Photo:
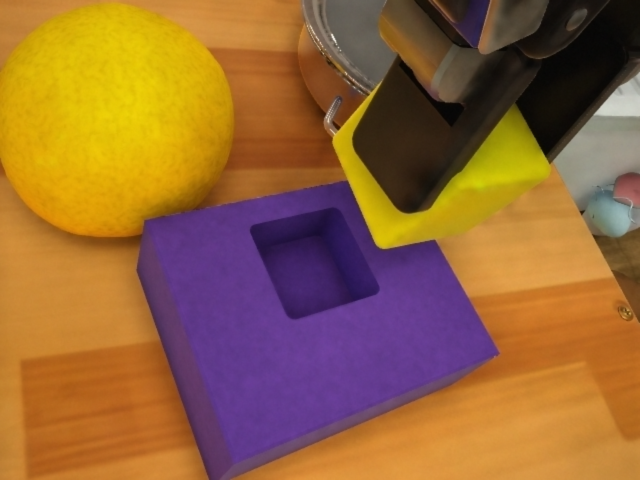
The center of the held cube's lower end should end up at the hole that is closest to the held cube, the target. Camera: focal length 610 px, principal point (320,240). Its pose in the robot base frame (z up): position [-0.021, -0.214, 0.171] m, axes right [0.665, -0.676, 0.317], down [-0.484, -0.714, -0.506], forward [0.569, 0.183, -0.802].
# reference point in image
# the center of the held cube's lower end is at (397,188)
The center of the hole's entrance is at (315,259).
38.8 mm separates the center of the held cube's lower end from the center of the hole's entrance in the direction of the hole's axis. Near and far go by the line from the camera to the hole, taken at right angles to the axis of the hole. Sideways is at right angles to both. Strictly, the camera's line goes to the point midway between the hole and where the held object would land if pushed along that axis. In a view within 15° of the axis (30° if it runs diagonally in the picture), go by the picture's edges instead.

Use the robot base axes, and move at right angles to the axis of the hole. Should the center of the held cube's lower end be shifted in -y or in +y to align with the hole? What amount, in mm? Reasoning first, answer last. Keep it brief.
Move right ≈ -7.1 mm, along [0.25, -0.97, 0.00]
Move away from the camera ≈ -3.0 mm, along [0.97, 0.25, 0.00]
y: -7.1 × -0.97 + -3.0 × 0.25 = 6.1 mm
=> +y, 6.1 mm
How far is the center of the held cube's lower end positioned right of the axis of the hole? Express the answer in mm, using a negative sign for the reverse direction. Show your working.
Lower end at (397,188), hole at (315,259)
Gap along the axis ≈ 38.8 mm
Pushed straight in, it lands at (340,266)
Its miss has a component of 25.0 px right
Scale that way ≈ 3.51 px/mm
Offset = 25.0 / 3.51 = 7.1 mm
=> 7.1
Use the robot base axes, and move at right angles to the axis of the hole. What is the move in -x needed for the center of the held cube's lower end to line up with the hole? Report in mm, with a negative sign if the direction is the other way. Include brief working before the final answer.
Move right ≈ -7.1 mm, along [0.25, -0.97, 0.00]
Move away from the camera ≈ -3.0 mm, along [0.97, 0.25, 0.00]
x: -7.1 × 0.25 + -3.0 × 0.97 = -4.7 mm
=> 4.7
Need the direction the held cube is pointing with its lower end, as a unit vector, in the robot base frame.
[-0.09, 0.15, -0.98]
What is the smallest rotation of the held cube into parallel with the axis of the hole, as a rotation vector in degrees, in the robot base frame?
[-9, -5, 0]
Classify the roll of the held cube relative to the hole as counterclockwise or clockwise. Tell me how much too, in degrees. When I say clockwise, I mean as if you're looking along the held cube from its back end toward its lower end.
0 deg
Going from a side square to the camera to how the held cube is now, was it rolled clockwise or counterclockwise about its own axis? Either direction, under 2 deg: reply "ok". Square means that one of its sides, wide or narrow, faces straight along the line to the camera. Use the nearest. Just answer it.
clockwise
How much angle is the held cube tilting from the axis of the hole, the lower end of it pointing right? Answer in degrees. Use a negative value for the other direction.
-10
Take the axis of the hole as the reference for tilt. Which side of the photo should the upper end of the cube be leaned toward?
The left.
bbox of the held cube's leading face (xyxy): [326, 134, 465, 253]
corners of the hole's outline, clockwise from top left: (247,225), (338,206), (382,292), (289,321)
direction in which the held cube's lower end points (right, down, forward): [-0.47, 0.44, 0.77]
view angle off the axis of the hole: 35 deg
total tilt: 10 deg
